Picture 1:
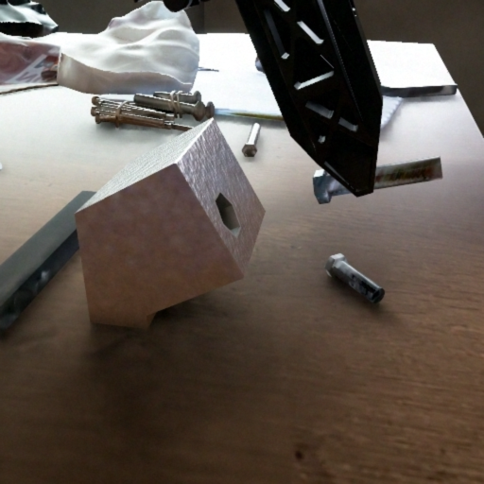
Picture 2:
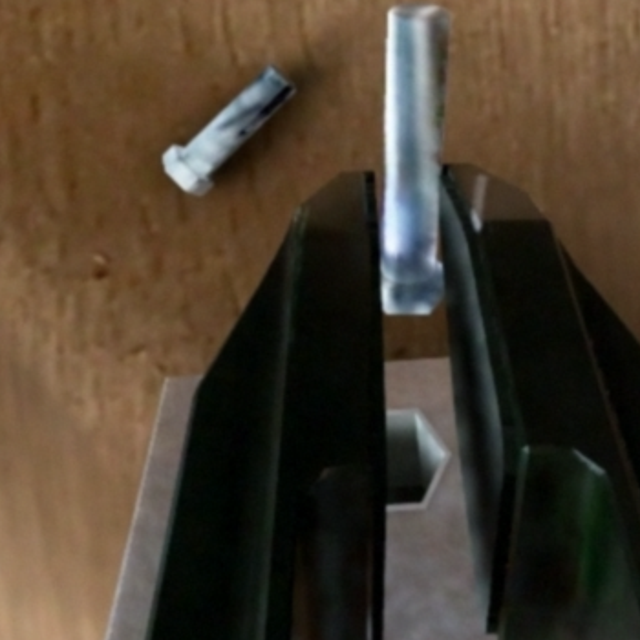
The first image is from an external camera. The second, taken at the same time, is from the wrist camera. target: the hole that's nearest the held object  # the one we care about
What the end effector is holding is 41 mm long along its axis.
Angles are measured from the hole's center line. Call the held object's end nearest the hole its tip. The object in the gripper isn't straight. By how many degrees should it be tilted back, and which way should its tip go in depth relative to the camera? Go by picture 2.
12.2°, tip away from the camera
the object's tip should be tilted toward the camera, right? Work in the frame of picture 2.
no
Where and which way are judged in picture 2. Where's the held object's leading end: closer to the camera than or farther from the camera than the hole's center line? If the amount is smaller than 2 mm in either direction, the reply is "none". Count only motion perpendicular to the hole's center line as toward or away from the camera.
Farther
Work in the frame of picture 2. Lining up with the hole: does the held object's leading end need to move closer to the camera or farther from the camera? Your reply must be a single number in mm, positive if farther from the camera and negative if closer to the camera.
-3
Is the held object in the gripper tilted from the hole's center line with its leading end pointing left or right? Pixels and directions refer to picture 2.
Left
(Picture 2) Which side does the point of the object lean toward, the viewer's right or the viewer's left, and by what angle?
The viewer's left, 7.2°
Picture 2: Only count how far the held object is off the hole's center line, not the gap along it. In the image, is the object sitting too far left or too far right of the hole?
Right
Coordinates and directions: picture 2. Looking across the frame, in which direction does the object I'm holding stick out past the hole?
To the right.
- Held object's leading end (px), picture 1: (316, 187)
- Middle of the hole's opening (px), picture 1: (228, 213)
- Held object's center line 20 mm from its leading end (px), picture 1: (375, 178)
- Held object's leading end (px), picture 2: (406, 293)
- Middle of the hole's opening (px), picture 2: (392, 457)
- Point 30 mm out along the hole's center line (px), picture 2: (377, 337)
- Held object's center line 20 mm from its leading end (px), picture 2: (413, 165)
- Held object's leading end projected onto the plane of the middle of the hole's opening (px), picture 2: (419, 439)
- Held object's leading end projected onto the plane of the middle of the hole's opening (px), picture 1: (229, 225)
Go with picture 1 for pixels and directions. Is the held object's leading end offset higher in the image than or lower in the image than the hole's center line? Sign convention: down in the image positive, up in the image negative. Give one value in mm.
4
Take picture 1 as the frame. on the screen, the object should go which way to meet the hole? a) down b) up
b
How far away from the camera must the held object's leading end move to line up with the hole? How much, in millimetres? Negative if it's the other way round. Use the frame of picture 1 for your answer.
3
